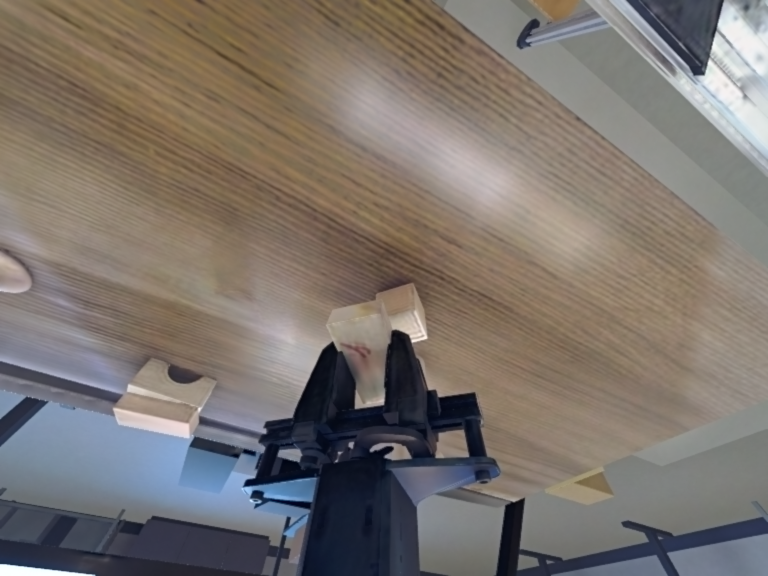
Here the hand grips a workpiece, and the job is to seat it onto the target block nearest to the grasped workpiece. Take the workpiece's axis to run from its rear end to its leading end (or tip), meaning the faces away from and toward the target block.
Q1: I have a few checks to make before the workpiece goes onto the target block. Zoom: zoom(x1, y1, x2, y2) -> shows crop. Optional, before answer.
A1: zoom(270, 260, 440, 430)
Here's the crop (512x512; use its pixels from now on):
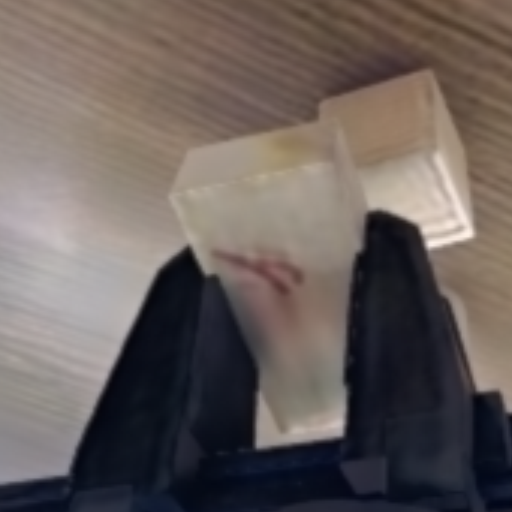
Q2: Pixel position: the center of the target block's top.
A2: (395, 211)
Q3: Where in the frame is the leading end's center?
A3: (311, 259)
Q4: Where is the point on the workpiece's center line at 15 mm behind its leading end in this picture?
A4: (302, 313)
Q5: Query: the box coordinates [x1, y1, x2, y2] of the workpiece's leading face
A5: [187, 115, 421, 377]
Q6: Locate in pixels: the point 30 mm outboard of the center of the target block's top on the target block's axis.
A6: (397, 322)
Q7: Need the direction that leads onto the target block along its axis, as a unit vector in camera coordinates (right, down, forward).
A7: [0.04, -0.59, 0.80]
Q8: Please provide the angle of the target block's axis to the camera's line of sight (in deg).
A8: 45°
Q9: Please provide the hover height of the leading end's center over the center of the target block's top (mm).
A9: 21.9 mm
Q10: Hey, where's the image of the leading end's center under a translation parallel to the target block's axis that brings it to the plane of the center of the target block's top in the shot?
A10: (318, 181)
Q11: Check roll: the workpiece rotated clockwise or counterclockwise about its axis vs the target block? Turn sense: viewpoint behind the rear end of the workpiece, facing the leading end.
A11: clockwise
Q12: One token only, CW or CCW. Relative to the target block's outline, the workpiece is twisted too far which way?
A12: CW
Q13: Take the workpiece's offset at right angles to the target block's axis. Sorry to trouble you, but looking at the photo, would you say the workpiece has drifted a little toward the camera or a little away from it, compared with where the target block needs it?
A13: toward
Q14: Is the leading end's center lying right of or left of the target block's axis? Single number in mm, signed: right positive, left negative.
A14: -17.0
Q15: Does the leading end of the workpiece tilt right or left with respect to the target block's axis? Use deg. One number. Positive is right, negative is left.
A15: 2
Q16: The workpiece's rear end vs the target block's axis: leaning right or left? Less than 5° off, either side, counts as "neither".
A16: neither
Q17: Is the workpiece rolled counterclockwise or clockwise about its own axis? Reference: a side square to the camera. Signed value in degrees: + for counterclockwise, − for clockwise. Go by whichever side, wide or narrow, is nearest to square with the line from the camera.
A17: 25
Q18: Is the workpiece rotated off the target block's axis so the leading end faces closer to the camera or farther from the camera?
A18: farther
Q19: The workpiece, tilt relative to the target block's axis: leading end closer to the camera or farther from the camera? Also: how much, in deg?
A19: farther, 8°
